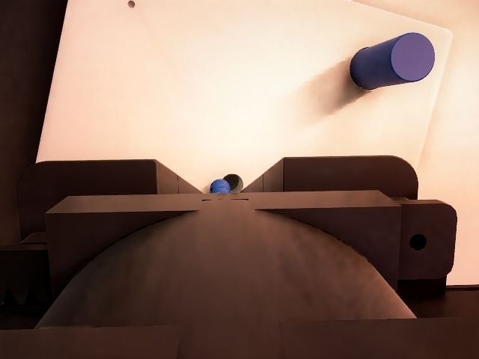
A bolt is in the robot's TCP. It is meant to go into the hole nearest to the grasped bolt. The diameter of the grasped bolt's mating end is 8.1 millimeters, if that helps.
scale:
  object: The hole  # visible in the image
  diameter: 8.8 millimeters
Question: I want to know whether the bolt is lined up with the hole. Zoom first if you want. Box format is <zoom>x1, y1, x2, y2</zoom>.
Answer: <zoom>180, 140, 280, 240</zoom>
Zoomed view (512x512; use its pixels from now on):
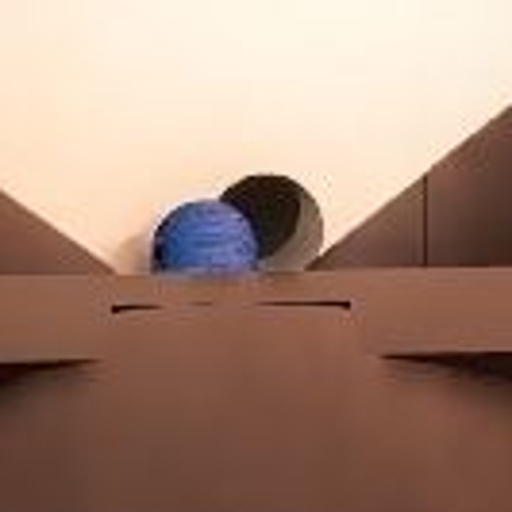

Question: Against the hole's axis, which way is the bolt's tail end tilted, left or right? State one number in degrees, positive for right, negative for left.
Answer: -3

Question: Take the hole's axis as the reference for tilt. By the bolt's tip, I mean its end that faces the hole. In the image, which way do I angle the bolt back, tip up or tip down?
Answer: Tip down

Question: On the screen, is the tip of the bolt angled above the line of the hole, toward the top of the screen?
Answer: Yes

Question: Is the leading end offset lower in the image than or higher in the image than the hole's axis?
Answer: lower

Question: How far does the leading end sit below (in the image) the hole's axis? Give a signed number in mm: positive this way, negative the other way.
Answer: 1.0

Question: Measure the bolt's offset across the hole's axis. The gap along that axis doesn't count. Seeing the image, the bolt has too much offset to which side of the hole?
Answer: The left

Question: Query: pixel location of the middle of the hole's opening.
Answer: (265, 231)

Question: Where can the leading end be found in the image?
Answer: (204, 248)

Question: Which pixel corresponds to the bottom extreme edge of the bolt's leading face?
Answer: (204, 297)

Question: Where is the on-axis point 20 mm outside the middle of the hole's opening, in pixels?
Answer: (297, 270)

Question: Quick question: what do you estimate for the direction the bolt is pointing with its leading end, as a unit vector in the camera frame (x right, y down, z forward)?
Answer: [-0.06, -0.33, 0.94]

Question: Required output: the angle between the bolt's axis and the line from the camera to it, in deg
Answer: 20

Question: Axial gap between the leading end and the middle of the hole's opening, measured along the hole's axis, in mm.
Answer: Can't tell exactly from nearly end-on: roughly 0 to 18 mm. A look from the side would help.

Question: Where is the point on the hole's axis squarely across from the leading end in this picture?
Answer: (267, 235)
